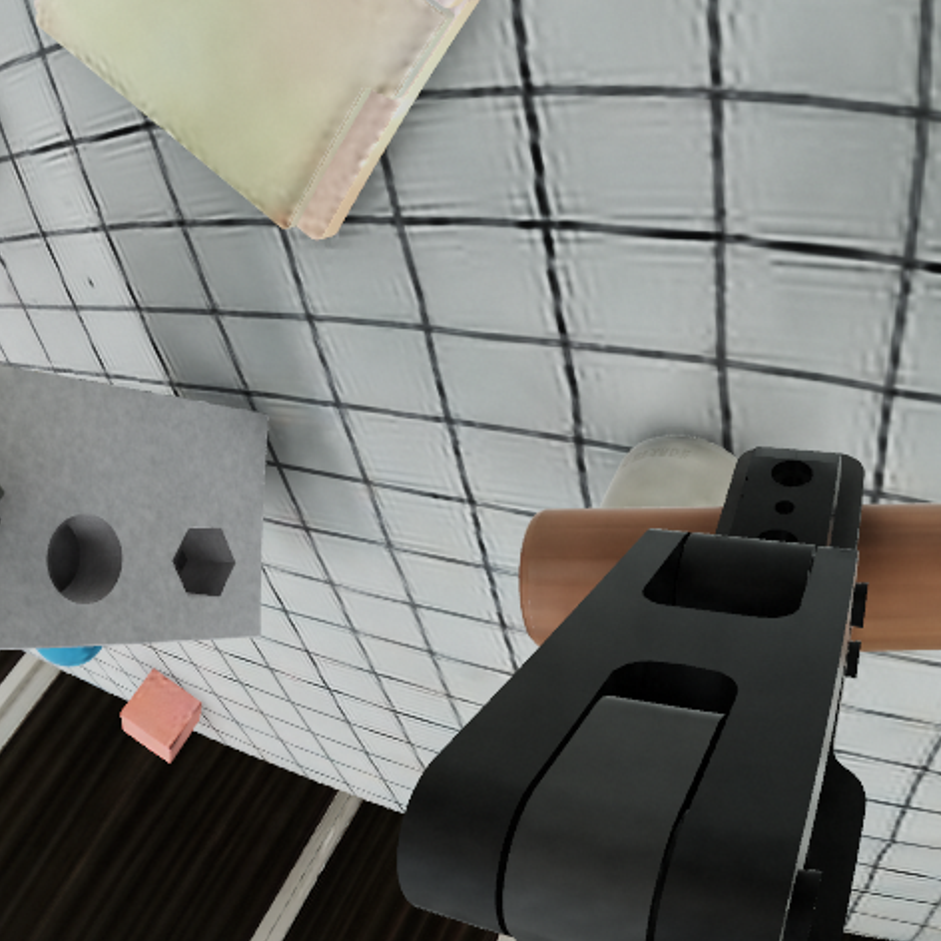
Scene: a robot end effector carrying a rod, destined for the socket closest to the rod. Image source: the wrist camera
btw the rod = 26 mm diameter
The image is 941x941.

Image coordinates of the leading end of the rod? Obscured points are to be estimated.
(536, 578)

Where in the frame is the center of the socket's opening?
(85, 559)

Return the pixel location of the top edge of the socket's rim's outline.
(88, 513)

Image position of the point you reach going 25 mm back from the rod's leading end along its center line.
(669, 579)

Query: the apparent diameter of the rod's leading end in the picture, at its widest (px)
136

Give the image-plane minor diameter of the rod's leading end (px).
39

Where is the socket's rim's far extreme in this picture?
(122, 561)

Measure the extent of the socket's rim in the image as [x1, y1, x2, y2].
[46, 513, 122, 604]

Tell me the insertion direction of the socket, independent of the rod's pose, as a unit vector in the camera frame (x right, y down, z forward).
[-0.87, 0.01, 0.49]

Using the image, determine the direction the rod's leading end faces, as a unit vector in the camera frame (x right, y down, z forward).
[-0.97, 0.01, 0.24]

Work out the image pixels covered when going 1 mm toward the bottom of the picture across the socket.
3.0

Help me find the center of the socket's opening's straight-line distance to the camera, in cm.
29.3 cm

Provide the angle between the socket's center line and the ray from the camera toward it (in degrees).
28

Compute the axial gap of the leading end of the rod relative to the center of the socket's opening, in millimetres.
179

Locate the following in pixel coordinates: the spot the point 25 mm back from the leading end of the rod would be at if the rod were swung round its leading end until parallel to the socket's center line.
(659, 582)

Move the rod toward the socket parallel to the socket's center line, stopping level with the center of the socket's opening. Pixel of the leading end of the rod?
(79, 552)

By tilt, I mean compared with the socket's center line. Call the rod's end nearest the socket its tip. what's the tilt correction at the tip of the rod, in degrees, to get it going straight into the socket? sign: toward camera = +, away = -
-15°

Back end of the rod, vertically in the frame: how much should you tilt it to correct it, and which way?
2°, down

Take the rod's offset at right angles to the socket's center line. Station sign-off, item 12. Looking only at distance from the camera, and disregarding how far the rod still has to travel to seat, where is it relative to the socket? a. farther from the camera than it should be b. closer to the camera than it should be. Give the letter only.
b

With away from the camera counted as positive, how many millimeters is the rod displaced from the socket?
-3 mm
